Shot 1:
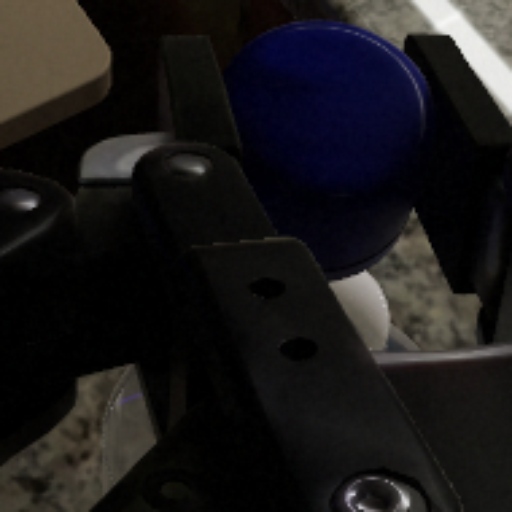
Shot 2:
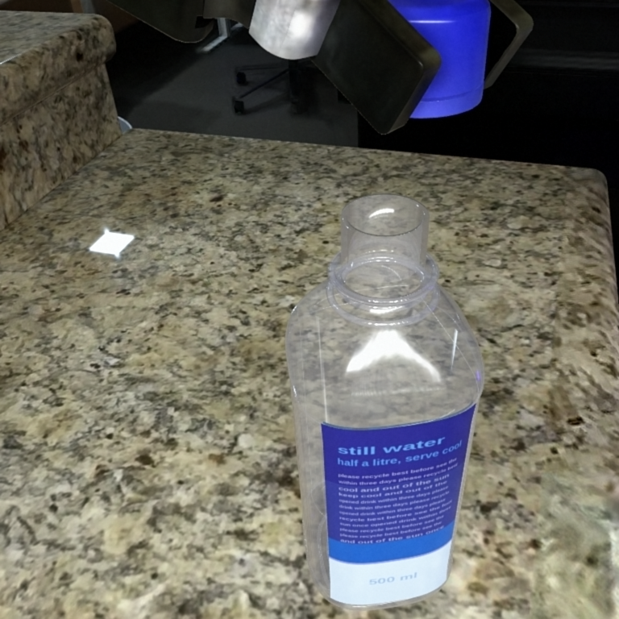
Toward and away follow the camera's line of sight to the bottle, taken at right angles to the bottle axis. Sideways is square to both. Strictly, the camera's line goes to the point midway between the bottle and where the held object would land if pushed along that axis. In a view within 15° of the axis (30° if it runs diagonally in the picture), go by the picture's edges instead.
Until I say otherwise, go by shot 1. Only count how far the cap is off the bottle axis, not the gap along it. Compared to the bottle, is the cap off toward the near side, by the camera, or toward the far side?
Toward the far side, 2.2 mm.

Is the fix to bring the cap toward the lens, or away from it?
Toward the lens, 2.2 mm.

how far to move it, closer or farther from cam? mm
closer, 2.2 mm

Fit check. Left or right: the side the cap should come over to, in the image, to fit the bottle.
Right

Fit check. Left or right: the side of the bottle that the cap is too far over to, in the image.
Left
